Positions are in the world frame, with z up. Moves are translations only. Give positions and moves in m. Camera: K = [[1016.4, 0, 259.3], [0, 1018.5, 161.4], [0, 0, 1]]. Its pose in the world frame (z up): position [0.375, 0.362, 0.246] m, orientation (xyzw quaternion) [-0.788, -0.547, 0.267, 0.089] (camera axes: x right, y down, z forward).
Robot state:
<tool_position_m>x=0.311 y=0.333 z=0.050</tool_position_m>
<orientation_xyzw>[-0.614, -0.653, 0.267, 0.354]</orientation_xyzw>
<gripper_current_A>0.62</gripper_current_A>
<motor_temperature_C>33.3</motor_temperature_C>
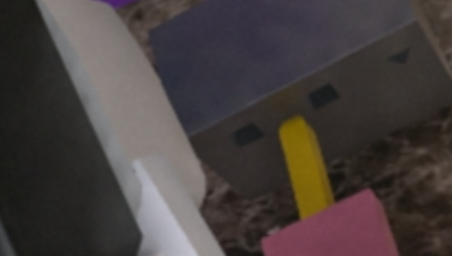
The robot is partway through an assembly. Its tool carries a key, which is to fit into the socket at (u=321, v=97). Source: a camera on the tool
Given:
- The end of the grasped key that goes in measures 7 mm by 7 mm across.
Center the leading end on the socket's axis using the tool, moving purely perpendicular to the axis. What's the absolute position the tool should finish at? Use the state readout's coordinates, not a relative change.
x=0.311 y=0.342 z=0.051
